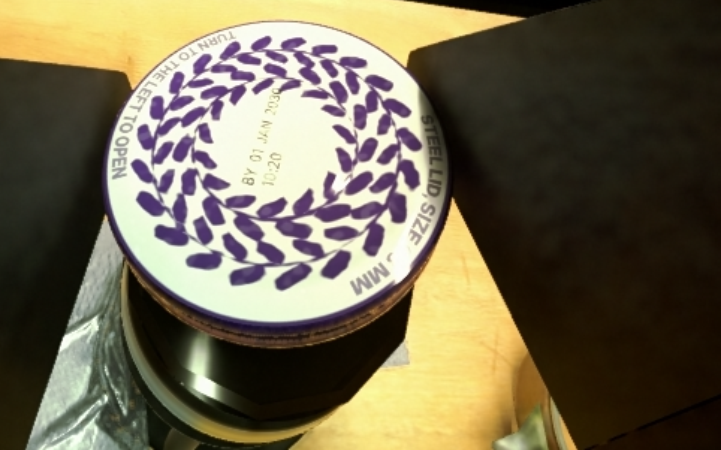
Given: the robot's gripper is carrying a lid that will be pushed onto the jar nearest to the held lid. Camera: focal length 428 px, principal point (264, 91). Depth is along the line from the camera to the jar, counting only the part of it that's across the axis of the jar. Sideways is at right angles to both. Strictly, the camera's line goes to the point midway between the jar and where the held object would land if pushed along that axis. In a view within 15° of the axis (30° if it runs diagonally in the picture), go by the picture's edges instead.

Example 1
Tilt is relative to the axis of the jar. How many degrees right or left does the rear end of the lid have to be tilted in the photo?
12° right.
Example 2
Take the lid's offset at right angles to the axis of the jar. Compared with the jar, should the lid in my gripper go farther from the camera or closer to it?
It should go closer to the camera.
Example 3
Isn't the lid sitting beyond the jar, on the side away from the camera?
Yes
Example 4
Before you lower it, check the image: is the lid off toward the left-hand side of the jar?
Yes
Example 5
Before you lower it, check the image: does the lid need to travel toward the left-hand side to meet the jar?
No
